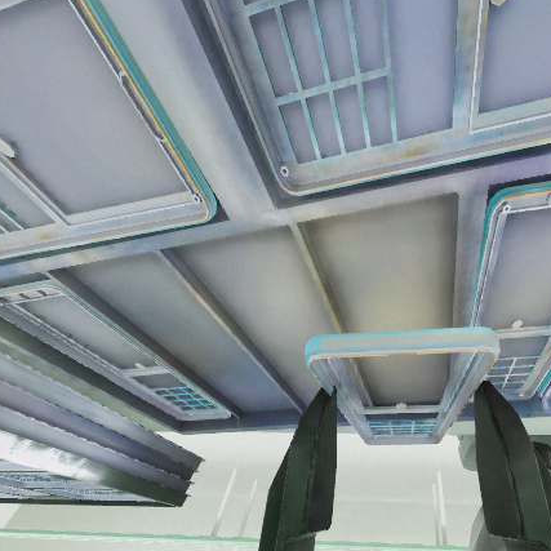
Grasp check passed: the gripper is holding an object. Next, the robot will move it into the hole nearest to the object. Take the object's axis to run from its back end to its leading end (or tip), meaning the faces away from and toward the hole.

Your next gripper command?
Swing the object's back end 13° toward the viewer, pivoting on its leading end. Turn it 6° anticlockwise, as seen from its back end. Shift the object 3.0 mm toward the viewer. Then slide it straight in.

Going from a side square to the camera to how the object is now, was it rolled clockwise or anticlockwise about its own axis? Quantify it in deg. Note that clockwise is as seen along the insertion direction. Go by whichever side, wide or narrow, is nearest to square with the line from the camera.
0°
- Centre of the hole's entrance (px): (399, 348)
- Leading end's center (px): (401, 406)
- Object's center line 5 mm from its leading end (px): (401, 415)
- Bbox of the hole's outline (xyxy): [294, 185, 460, 412]
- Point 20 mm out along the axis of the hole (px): (399, 374)
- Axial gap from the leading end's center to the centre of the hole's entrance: 38.2 mm
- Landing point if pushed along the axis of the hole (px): (400, 352)
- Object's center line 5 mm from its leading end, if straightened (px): (401, 414)
